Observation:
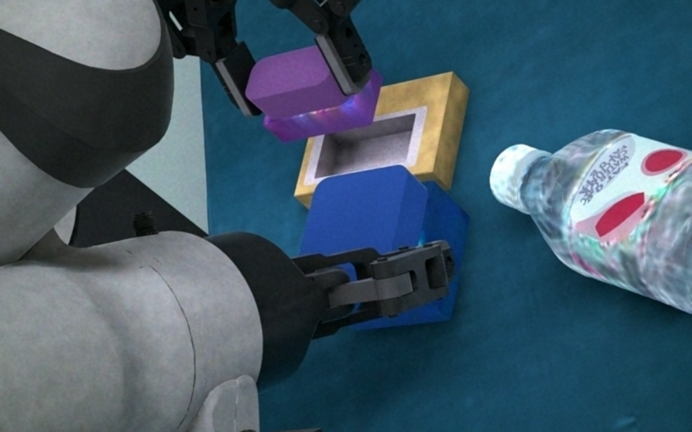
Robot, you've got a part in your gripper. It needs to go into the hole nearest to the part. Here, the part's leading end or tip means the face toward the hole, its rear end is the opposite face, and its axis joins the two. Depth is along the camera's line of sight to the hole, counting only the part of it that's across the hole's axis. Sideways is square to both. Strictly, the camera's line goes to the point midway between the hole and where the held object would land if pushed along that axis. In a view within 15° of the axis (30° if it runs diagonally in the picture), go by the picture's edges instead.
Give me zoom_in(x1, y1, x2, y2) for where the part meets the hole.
zoom_in(230, 30, 480, 280)
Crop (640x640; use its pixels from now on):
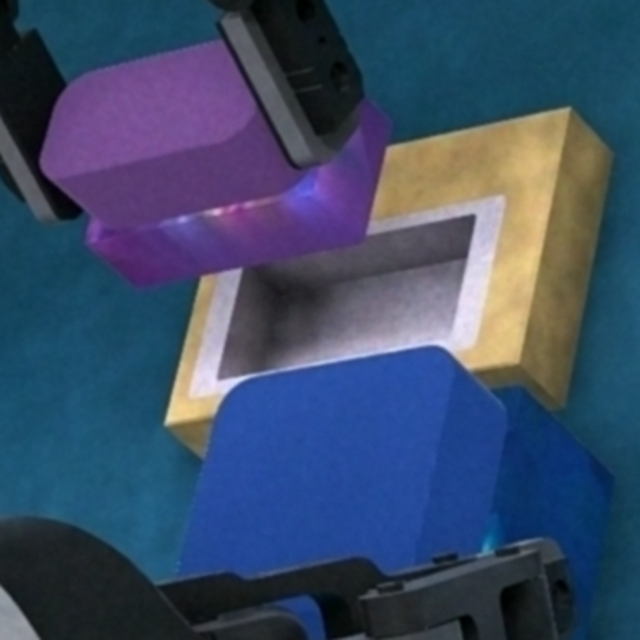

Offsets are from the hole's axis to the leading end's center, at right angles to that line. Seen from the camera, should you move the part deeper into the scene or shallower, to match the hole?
Shallower

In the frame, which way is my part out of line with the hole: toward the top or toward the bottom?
top

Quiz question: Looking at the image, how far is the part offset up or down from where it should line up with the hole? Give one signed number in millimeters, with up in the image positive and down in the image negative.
+2.1 mm

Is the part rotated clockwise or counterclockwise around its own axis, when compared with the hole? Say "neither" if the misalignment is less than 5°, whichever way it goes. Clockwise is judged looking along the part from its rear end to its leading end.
neither

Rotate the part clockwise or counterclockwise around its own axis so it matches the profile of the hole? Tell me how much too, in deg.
Counterclockwise, 1°

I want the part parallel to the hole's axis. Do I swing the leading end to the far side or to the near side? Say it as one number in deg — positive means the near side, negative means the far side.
-1

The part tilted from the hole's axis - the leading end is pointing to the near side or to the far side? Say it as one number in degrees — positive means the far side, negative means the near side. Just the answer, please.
-1
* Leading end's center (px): [262, 205]
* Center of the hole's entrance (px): [344, 298]
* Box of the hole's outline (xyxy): [215, 212, 477, 381]
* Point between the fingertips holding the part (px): [198, 167]
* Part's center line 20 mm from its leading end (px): [207, 155]
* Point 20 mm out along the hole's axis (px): [294, 249]
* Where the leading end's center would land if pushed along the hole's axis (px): [347, 287]
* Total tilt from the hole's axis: 1°
